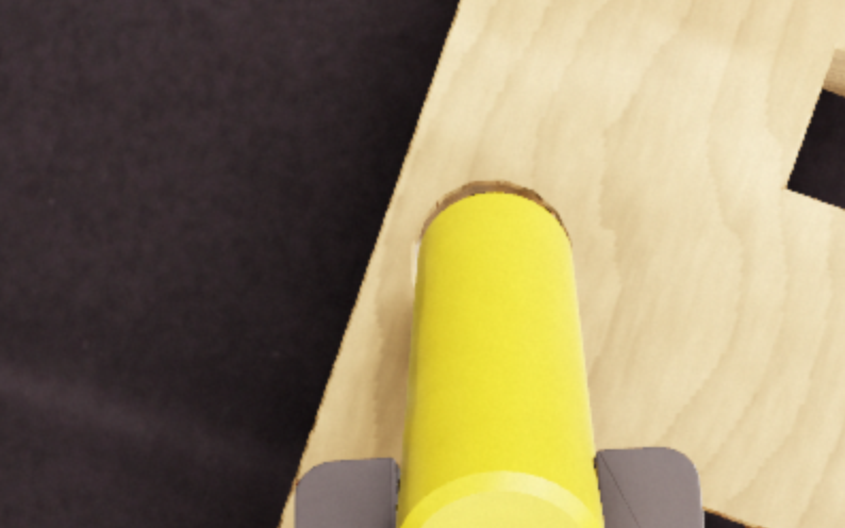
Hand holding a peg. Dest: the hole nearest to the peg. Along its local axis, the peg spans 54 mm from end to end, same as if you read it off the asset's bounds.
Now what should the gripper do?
Tilt the peg's tail end 23.7° toward the top of the picture, pivoting on its leading end. Then slide it straight in.
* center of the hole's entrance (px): [492, 261]
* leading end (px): [494, 261]
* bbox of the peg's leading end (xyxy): [417, 189, 572, 330]
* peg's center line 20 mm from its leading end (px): [496, 353]
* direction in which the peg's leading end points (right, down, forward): [-0.02, -0.47, 0.88]
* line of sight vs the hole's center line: 0.7°
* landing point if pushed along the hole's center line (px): [494, 260]
